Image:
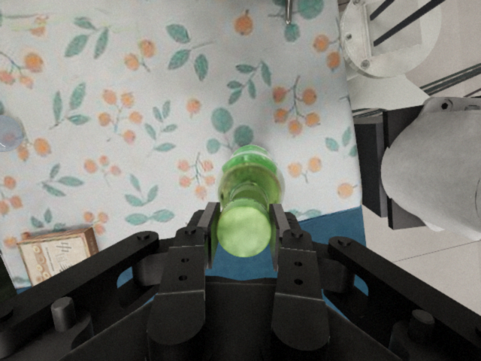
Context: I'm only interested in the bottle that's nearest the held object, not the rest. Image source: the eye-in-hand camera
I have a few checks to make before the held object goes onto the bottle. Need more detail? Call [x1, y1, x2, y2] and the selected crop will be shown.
[200, 160, 300, 260]
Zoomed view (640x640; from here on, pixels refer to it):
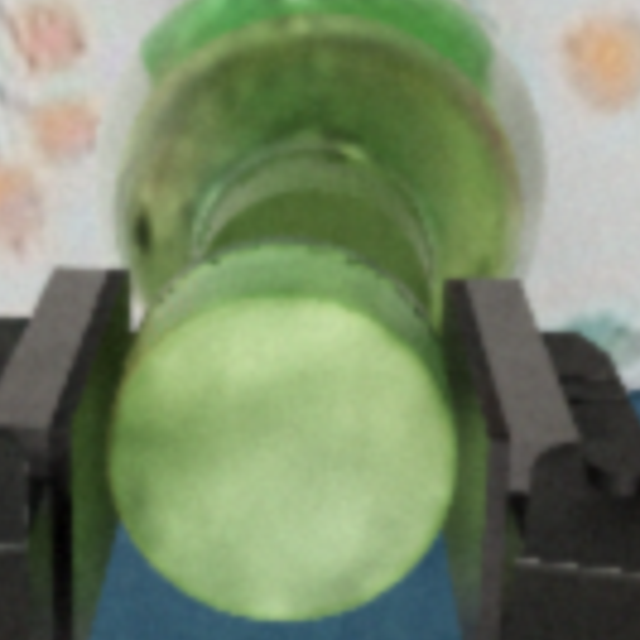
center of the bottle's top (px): x=310, y=307
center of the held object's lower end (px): x=285, y=392
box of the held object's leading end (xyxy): [124, 236, 447, 542]
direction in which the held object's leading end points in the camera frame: [0.04, -0.20, 0.98]
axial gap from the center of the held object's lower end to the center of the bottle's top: 19.4 mm
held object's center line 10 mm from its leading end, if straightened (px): x=281, y=432
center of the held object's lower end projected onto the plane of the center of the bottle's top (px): x=292, y=326

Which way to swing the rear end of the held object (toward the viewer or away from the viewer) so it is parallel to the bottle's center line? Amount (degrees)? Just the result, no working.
0°

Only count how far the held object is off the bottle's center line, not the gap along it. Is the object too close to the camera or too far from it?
Too far

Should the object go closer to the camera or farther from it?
Closer
